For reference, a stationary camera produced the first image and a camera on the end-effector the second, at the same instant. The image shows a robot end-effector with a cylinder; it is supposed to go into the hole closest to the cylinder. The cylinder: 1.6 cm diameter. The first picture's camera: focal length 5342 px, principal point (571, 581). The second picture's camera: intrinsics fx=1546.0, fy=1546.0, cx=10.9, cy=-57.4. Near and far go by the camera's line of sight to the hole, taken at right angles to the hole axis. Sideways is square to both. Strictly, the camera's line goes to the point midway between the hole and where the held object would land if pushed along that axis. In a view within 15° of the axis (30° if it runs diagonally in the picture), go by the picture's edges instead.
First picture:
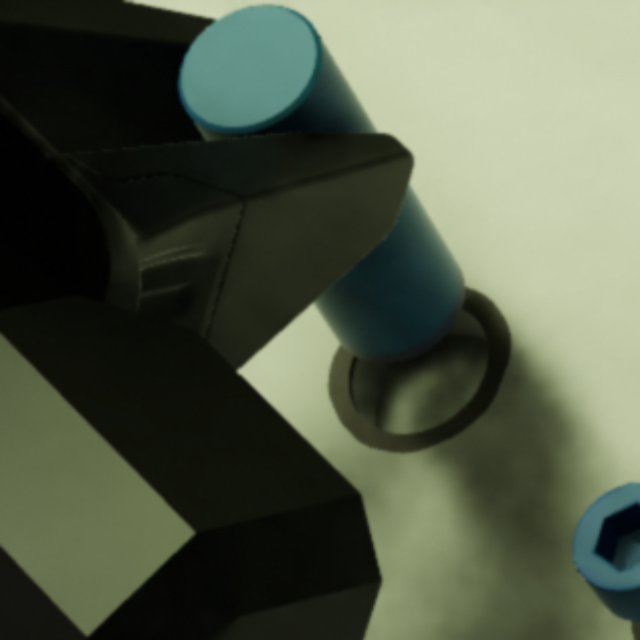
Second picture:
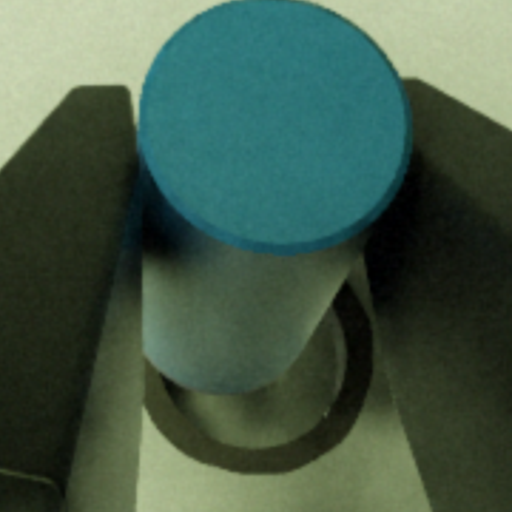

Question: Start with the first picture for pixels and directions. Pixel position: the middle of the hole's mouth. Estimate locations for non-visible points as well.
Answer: (418, 366)

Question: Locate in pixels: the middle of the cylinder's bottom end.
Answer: (398, 303)

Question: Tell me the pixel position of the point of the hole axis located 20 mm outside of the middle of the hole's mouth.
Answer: (349, 280)

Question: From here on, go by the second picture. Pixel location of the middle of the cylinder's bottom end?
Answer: (218, 302)

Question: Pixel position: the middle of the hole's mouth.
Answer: (250, 349)

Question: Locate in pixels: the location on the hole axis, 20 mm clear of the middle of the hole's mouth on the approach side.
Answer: (266, 315)

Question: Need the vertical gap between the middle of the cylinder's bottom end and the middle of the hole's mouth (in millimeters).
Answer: 7 mm

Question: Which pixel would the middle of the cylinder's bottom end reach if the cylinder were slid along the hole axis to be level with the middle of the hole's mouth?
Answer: (215, 315)

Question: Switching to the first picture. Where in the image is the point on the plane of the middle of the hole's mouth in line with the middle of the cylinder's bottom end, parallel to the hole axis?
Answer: (422, 333)

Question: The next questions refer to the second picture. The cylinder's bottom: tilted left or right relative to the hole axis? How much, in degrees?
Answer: left, 1.7 deg

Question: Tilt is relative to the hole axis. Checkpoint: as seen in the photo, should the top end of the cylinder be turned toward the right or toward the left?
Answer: left

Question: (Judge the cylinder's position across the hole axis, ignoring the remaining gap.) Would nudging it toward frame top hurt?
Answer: Yes

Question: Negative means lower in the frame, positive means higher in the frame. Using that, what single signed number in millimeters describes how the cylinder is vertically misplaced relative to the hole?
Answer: +3 mm

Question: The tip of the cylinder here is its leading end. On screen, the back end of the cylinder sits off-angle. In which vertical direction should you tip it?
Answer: Down
